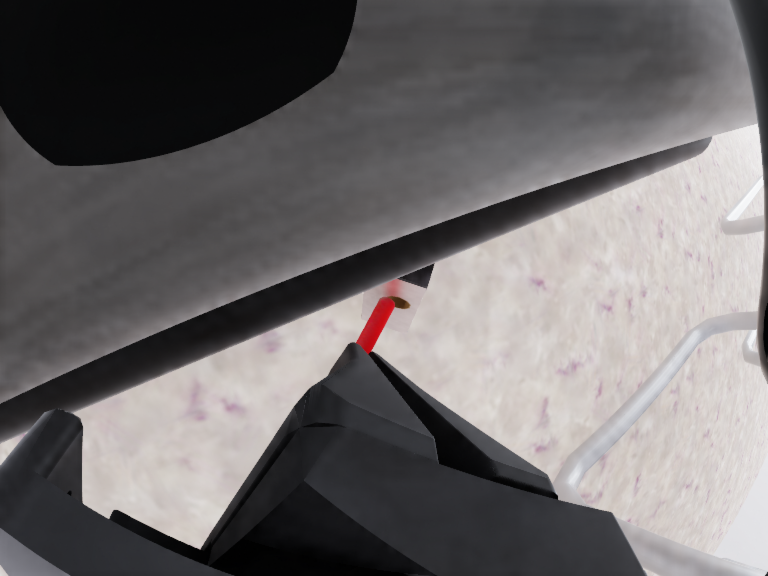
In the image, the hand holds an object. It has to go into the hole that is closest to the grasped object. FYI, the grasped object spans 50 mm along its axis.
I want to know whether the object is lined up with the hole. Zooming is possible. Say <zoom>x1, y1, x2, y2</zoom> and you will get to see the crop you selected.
<zoom>340, 260, 440, 360</zoom>
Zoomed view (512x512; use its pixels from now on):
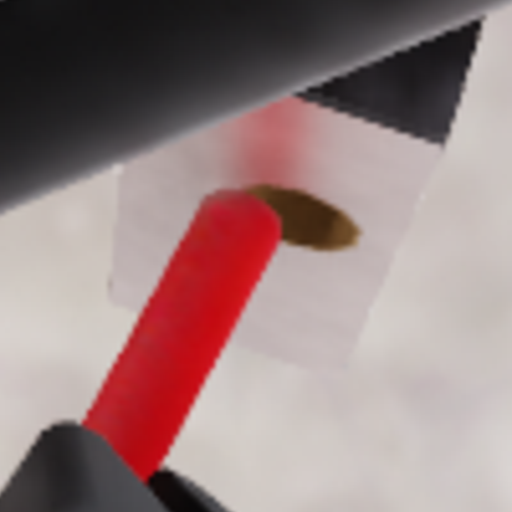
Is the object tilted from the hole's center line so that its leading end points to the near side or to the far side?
Near side
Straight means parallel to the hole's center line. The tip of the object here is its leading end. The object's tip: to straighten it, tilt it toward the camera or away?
Away, by 7°.
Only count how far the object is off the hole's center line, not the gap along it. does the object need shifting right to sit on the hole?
yes
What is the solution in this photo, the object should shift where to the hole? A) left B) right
B
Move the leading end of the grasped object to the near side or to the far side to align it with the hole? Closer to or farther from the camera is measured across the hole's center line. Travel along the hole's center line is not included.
Far side
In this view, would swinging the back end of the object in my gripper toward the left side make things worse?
Yes
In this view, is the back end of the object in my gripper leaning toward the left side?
Yes
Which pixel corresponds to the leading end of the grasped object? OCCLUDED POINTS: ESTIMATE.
(253, 199)
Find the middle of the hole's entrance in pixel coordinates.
(296, 219)
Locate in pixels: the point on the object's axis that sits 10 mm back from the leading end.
(187, 322)
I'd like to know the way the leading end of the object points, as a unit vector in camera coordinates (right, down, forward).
[0.46, -0.84, 0.31]
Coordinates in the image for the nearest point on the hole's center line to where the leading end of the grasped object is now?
(292, 232)
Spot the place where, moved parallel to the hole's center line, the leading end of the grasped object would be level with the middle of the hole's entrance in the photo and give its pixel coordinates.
(258, 185)
